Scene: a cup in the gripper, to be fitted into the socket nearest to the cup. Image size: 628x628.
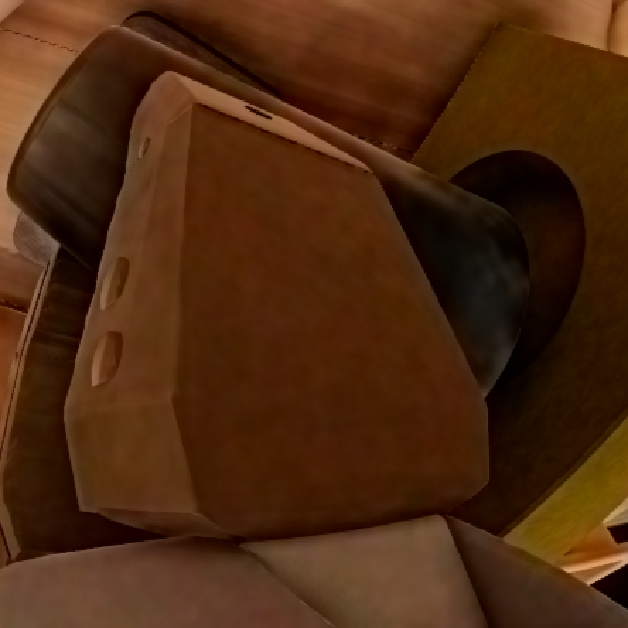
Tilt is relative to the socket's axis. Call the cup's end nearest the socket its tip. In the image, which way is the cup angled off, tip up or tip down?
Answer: Tip down
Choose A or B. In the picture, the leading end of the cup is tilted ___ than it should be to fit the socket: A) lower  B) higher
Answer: A
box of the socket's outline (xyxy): [382, 150, 585, 400]
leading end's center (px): (422, 325)
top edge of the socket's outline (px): (524, 148)
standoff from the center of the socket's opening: 11.7 mm
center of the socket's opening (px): (472, 269)
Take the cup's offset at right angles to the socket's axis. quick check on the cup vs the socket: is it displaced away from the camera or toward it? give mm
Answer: toward the camera, 4.9 mm
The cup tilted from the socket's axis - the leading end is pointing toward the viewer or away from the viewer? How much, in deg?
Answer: 7° toward
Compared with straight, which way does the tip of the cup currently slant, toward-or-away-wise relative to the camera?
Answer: Toward the camera
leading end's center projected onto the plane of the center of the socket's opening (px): (450, 337)
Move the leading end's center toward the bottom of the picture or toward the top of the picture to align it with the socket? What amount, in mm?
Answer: 19.8 mm up
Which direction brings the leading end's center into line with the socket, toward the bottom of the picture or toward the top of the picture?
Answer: up
